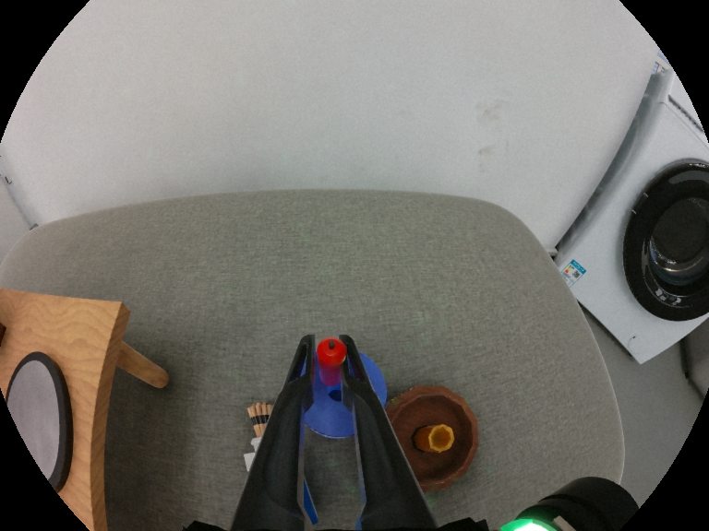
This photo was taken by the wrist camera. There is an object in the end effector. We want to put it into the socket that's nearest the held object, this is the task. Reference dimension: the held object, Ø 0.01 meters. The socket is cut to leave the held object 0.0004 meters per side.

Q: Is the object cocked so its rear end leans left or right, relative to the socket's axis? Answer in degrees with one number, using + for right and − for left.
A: -1
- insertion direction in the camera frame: [-0.10, 0.63, 0.77]
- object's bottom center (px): (330,376)
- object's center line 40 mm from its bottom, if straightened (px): (333,345)
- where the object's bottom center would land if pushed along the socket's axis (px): (330,377)
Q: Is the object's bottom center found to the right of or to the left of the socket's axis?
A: left
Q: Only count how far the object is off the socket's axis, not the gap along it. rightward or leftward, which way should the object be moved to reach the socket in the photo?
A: rightward
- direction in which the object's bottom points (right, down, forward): [-0.09, 0.63, 0.77]
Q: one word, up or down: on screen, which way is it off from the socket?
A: up
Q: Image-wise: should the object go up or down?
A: Down
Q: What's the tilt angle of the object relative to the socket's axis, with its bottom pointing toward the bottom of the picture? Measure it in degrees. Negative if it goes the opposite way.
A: 0
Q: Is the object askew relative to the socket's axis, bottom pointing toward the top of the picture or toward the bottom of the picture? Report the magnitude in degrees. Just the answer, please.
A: 0°
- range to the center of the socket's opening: 12.4 cm
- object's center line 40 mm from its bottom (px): (331,345)
